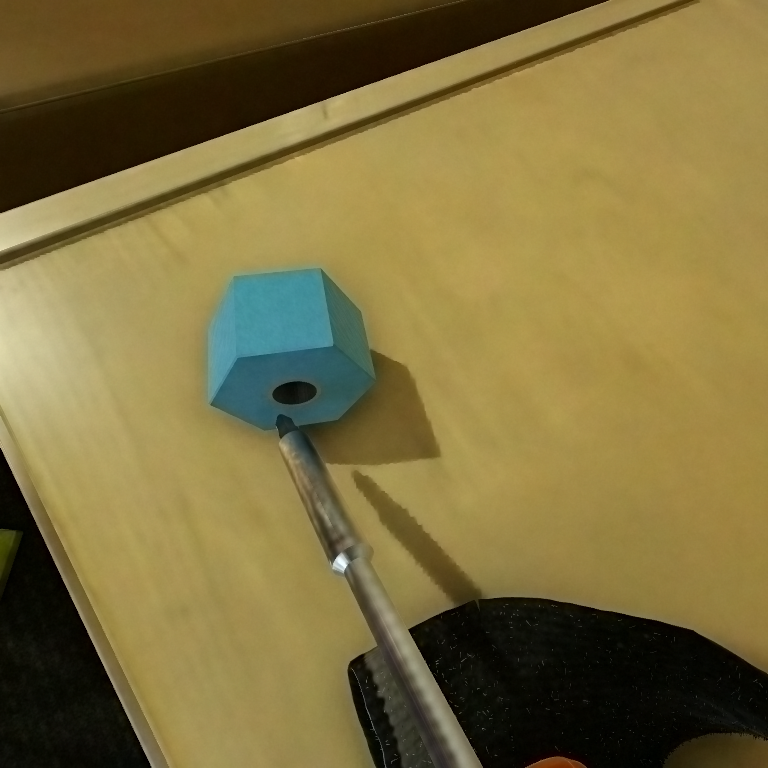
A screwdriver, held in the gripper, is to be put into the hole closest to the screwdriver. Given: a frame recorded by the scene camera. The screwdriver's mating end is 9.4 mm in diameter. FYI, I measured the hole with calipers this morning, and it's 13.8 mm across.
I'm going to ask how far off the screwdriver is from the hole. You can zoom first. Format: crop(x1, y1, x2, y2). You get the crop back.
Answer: crop(170, 370, 370, 570)
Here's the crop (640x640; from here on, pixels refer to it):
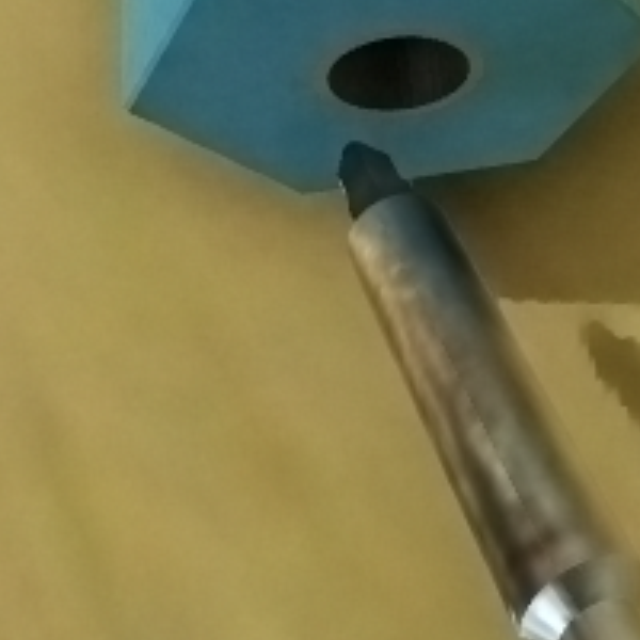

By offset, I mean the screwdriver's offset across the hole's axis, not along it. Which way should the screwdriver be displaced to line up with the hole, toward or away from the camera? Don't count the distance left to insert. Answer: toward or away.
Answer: toward

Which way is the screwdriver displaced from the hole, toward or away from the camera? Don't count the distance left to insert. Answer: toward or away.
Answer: away

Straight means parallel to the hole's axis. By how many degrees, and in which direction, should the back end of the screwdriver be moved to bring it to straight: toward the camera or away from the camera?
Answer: 28°, away from the camera

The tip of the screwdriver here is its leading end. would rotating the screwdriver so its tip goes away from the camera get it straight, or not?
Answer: no

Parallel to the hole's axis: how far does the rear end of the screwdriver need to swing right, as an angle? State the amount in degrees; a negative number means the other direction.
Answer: -12

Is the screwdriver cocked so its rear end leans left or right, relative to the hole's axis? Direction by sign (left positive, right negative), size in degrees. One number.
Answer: -12

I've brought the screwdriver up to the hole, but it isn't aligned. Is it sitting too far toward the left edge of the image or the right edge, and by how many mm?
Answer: The left edge, 5 mm

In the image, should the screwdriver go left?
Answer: No
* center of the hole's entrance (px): (399, 74)
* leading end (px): (353, 149)
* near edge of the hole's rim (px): (396, 36)
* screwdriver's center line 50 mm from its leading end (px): (535, 507)
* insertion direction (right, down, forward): [-0.19, -0.84, 0.51]
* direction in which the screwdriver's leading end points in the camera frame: [-0.44, -0.45, 0.78]
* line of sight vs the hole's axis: 59°
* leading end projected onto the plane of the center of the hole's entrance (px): (348, 98)
